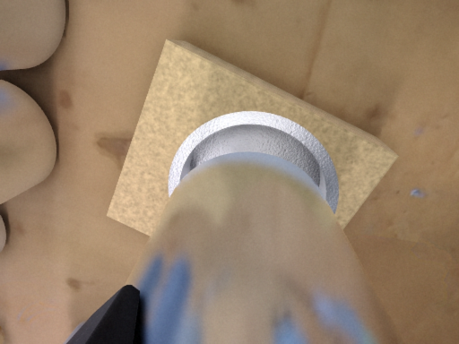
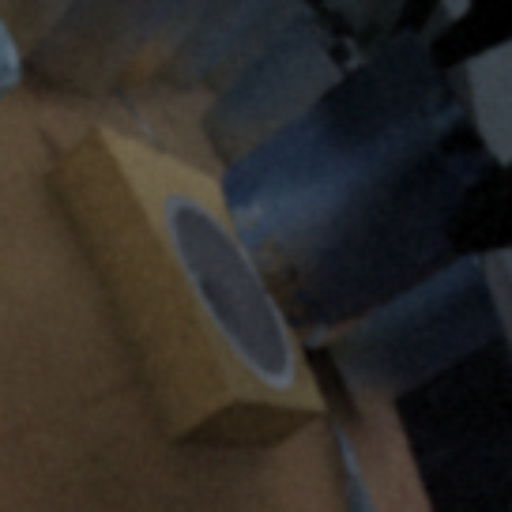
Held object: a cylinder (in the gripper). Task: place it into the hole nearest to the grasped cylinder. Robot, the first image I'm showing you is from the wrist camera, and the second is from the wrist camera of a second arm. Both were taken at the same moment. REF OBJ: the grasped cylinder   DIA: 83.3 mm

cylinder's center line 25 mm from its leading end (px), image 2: (318, 227)
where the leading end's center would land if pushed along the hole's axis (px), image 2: (231, 291)
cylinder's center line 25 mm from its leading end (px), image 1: (246, 261)
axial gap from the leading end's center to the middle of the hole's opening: 26.3 mm
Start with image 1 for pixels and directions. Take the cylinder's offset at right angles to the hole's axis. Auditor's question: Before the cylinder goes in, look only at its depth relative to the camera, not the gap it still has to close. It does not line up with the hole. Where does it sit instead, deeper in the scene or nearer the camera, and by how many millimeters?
Deeper in the scene, 6.0 mm
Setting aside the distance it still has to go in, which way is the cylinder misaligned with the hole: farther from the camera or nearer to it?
Farther
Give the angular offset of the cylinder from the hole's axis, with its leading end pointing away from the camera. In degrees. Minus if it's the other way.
1
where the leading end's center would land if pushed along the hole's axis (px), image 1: (250, 205)
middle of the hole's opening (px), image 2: (233, 288)
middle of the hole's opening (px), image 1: (250, 196)
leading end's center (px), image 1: (246, 229)
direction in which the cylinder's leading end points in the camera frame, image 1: [0.05, -0.37, 0.93]
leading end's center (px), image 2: (274, 257)
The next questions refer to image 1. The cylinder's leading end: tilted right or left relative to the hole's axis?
left
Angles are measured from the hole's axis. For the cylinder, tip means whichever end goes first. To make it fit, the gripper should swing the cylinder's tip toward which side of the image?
Right
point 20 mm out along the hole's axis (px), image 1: (247, 213)
